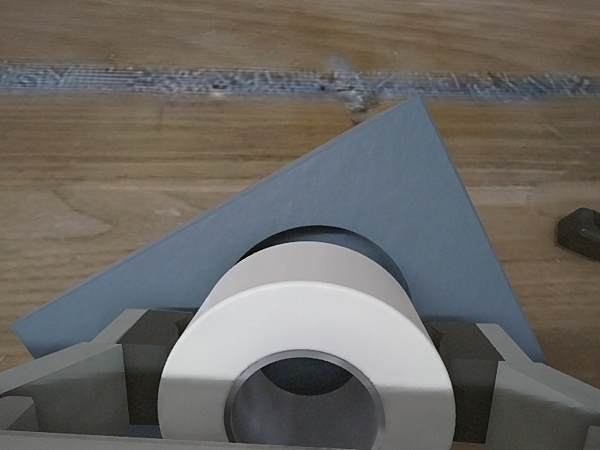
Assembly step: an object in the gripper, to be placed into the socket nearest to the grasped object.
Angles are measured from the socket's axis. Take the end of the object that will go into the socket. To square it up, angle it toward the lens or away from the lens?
Away from the lens

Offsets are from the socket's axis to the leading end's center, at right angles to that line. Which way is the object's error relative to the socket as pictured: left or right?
Left

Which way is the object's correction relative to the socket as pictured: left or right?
Right

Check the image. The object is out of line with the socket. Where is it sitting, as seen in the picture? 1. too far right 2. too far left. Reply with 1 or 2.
2

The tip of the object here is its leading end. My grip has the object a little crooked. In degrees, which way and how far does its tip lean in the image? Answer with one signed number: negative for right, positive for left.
-10°

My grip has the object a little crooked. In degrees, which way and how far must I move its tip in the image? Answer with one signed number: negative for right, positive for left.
10°

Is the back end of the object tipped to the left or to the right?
left
